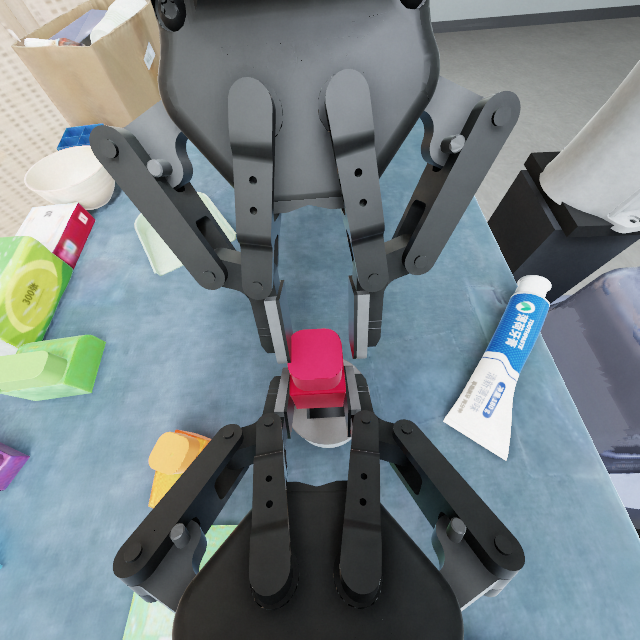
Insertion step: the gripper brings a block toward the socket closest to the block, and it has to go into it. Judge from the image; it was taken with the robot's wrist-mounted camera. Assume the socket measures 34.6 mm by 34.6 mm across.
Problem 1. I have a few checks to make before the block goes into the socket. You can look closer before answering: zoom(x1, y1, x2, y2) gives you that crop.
zoom(270, 320, 380, 430)
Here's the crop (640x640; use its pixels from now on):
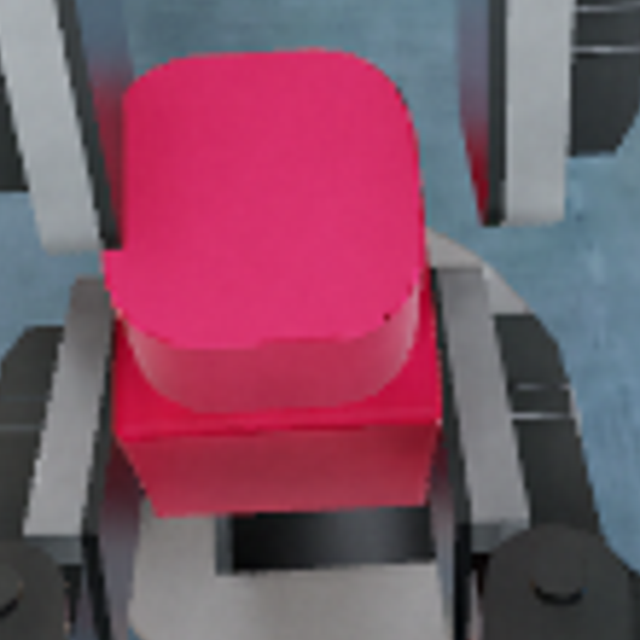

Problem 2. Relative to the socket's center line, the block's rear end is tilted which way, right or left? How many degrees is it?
Right, 1°

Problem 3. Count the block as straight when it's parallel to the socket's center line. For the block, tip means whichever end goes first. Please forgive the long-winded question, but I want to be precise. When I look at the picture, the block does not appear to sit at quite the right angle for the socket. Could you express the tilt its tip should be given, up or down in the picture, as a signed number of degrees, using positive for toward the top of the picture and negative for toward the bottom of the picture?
+2°

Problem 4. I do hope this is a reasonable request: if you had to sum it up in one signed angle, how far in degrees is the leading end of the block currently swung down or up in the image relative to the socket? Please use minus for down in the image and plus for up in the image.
-2°

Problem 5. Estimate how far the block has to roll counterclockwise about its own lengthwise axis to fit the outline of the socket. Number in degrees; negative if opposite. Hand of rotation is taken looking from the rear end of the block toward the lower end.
0

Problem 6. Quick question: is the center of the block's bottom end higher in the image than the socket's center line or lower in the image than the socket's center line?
Lower

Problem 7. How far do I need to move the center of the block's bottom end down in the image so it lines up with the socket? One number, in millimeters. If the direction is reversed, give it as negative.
-2
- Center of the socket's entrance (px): (327, 445)
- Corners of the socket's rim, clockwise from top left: (208, 338), (433, 323), (456, 560), (215, 575)
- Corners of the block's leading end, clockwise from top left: (154, 260), (405, 246), (428, 504), (155, 520)
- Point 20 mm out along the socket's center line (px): (324, 413)
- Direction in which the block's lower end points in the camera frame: [0.04, 0.50, 0.87]
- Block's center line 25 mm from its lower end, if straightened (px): (274, 317)
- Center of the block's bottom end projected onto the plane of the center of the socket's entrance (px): (301, 461)
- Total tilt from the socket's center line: 2°
